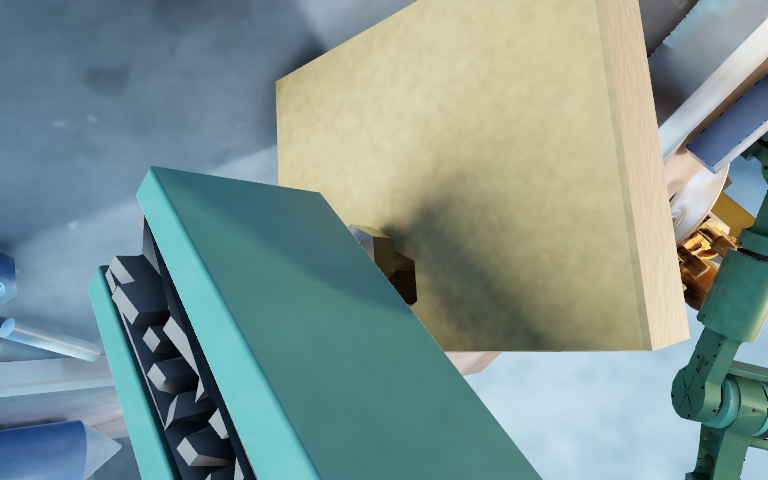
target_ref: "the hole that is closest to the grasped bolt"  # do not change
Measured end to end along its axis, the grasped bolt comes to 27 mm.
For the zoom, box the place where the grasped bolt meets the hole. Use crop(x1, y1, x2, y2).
crop(260, 160, 470, 370)
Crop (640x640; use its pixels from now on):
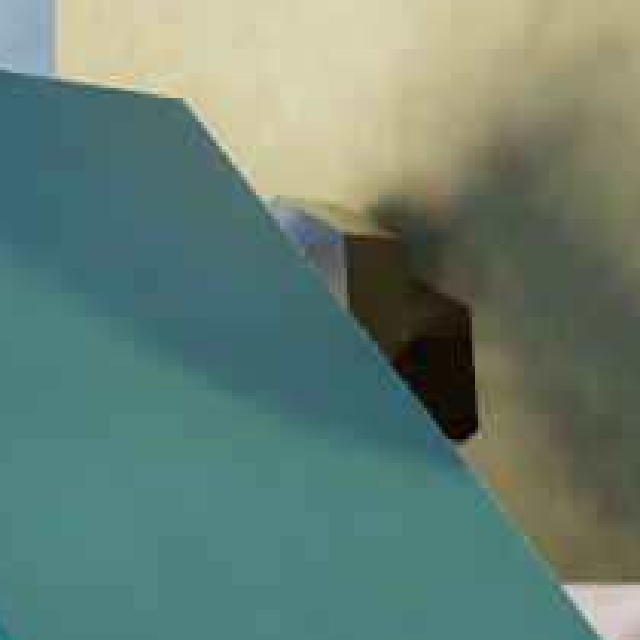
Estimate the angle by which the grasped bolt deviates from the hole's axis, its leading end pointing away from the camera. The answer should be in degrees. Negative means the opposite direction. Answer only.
0
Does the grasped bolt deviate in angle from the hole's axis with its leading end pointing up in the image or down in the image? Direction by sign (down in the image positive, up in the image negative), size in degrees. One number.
0
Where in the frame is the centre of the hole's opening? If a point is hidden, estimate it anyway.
(392, 378)
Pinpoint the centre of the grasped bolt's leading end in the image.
(343, 301)
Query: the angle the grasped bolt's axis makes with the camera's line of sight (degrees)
42°
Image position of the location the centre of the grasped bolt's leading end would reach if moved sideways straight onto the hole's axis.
(363, 377)
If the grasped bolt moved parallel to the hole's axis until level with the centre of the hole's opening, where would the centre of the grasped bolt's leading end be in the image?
(371, 303)
